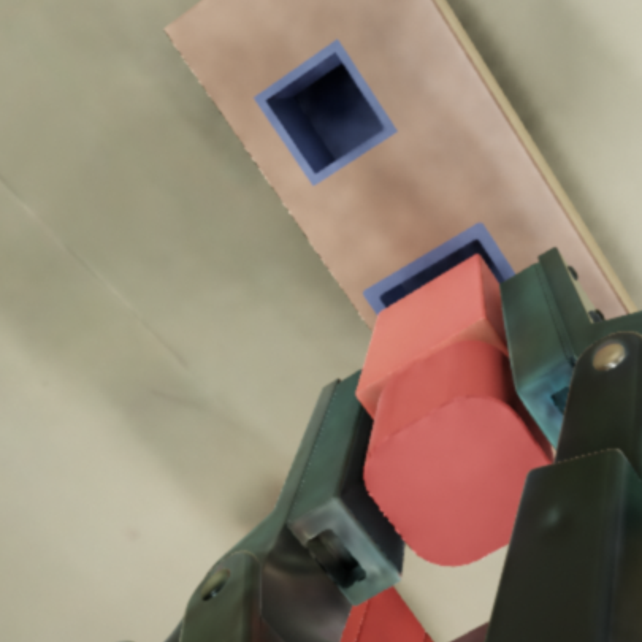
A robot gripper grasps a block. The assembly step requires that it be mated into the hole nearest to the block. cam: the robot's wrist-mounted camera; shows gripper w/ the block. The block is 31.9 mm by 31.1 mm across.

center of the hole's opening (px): (460, 317)
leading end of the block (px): (460, 331)
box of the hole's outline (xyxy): [378, 237, 543, 392]
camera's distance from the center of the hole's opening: 16.9 cm
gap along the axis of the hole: 0.0050 m
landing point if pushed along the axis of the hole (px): (462, 323)
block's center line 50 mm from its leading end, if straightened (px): (428, 448)
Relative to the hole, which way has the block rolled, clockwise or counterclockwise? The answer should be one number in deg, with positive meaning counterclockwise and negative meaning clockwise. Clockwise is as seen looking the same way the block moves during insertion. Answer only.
-1
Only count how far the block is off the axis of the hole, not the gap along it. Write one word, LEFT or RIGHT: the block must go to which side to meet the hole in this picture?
LEFT
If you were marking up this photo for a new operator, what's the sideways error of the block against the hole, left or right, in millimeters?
Right, 1.0 mm
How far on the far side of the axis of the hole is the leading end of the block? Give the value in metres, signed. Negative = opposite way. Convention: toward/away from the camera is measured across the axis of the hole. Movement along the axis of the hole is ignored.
0.0014
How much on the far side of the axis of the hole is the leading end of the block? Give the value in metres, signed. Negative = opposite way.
0.0014
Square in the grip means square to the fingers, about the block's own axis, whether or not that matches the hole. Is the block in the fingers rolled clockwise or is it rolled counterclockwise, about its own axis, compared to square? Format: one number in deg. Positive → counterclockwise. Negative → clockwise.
-1
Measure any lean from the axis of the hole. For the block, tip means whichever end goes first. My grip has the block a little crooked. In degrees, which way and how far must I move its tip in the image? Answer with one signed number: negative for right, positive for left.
-7°
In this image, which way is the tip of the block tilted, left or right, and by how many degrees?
Left, 7 degrees
